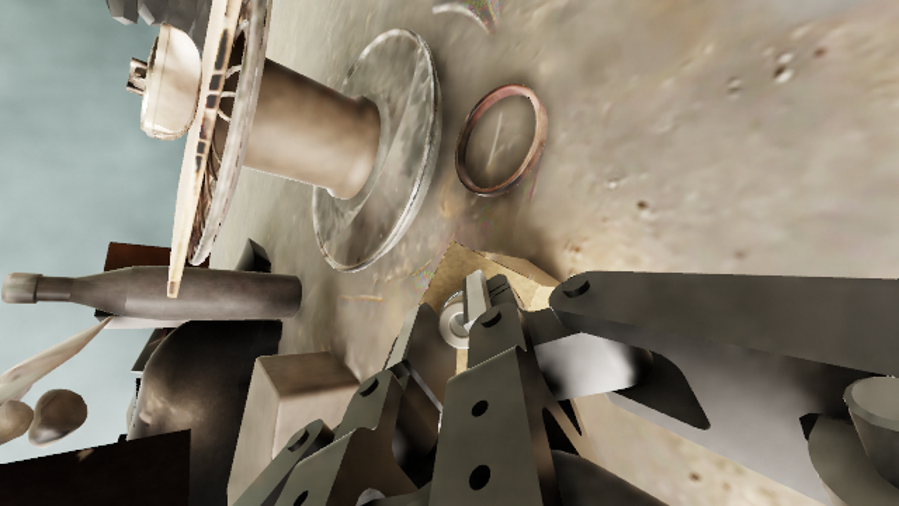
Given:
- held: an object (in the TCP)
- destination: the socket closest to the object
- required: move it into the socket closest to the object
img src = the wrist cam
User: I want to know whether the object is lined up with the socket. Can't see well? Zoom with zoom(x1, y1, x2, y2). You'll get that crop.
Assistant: zoom(380, 260, 530, 410)
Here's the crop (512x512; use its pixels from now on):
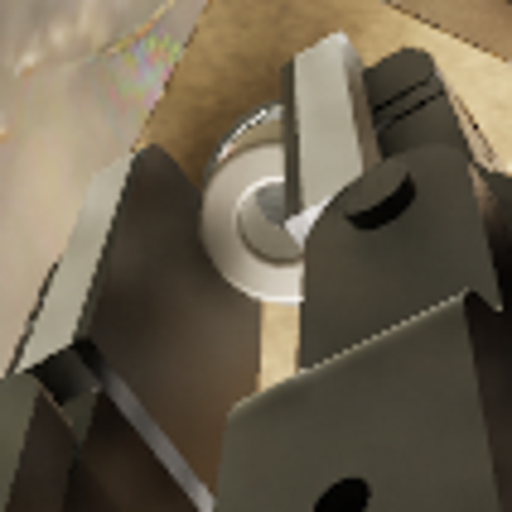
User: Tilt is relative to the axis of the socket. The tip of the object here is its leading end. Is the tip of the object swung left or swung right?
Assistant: It's swung right.
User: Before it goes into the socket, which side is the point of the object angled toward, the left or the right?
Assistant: It's angled toward the right.
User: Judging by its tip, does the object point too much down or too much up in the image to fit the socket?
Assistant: up
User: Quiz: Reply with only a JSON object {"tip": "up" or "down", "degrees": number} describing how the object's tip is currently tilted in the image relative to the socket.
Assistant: {"tip": "up", "degrees": 12.8}
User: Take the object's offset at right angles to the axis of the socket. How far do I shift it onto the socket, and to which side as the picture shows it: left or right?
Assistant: 1.5 mm to the right
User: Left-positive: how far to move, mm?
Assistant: -1.5 mm
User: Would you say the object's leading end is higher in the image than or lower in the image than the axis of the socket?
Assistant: higher
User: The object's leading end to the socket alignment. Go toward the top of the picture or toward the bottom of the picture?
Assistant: down
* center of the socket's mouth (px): x=305, y=199
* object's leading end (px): x=292, y=192
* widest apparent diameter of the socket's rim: 197 px
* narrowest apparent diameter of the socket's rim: 193 px
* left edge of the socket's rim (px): x=208, y=199
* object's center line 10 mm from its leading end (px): x=281, y=220
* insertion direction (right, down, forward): [0.06, 0.14, 0.99]
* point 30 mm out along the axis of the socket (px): x=307, y=221
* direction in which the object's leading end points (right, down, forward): [0.16, -0.09, 0.98]
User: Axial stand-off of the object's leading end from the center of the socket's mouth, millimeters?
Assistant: Unclear when looking along the axis: probably 0 to 14 mm. A look from the side would help.
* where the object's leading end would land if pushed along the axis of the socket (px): x=292, y=190
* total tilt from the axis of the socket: 14.2 deg
